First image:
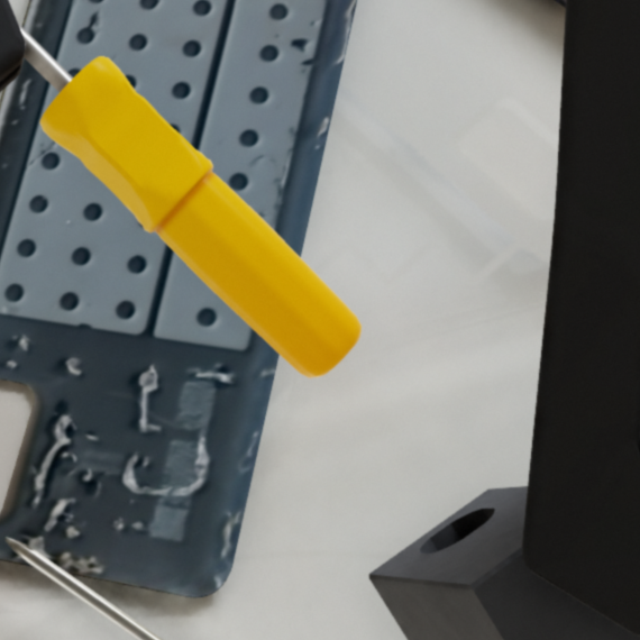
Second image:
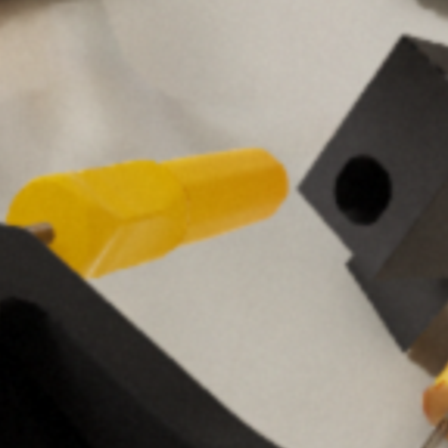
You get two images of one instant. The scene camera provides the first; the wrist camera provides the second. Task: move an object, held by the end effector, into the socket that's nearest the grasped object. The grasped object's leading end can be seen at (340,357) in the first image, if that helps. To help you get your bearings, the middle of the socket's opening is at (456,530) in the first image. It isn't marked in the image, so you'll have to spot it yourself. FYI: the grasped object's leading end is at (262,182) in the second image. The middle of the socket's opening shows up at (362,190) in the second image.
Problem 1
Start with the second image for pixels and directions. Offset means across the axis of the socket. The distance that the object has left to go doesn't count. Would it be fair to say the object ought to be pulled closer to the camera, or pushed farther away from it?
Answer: pushed
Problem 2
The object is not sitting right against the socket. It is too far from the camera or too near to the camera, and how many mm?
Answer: Too near to the camera, by 3 mm.
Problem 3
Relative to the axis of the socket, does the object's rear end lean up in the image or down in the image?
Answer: down
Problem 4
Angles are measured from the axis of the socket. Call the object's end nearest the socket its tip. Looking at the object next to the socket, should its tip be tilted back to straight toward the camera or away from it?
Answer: Its tip should be tilted back toward the camera.
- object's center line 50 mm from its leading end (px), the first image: (77,97)
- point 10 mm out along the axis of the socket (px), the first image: (421,473)
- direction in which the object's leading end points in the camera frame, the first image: [0.71, 0.68, 0.19]
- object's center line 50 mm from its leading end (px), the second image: (52,233)
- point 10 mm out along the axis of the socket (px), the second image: (328,188)
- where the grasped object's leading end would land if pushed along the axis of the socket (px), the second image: (375,189)
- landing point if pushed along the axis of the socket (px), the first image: (451,538)
